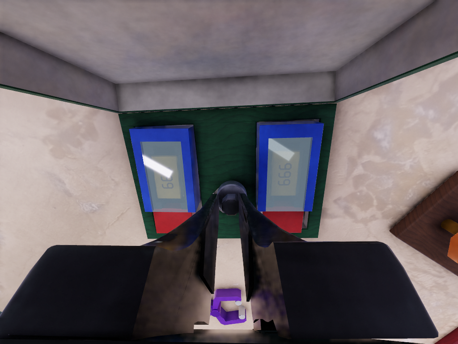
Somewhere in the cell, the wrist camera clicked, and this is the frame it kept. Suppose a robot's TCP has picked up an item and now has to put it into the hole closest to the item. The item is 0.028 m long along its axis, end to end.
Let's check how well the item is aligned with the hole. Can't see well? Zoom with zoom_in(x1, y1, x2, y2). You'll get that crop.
zoom_in(170, 150, 270, 250)
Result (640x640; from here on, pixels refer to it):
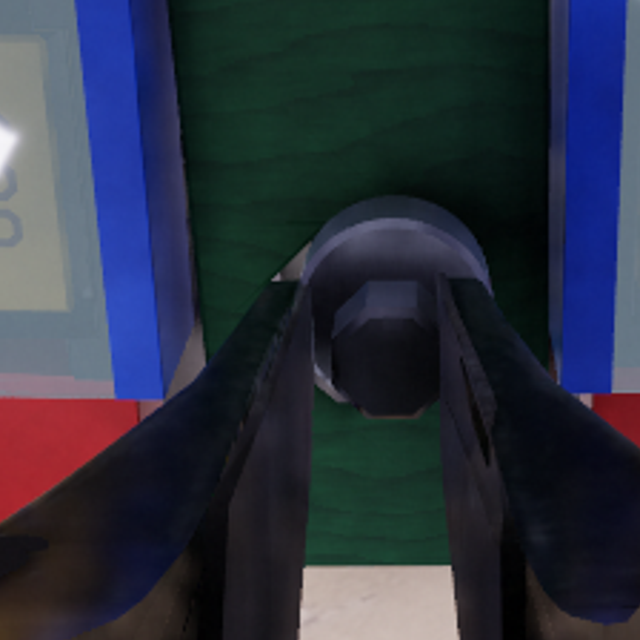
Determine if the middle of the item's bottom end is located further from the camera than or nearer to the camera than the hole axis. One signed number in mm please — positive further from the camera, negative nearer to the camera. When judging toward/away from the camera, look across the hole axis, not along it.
-8.4
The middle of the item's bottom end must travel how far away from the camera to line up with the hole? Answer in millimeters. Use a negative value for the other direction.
+8.4
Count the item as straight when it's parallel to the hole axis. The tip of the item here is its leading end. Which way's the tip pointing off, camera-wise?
Away from the camera.
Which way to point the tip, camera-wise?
Toward the camera.
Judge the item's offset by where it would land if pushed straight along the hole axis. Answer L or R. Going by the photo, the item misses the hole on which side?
R
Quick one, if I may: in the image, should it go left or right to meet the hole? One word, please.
left
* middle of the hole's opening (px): (372, 318)
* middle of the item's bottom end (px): (395, 284)
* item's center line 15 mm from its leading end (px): (393, 324)
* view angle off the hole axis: 29°
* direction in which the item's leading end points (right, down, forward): [0.03, -0.22, 0.97]
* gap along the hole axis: 5.0 mm
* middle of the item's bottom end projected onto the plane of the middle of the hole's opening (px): (396, 268)
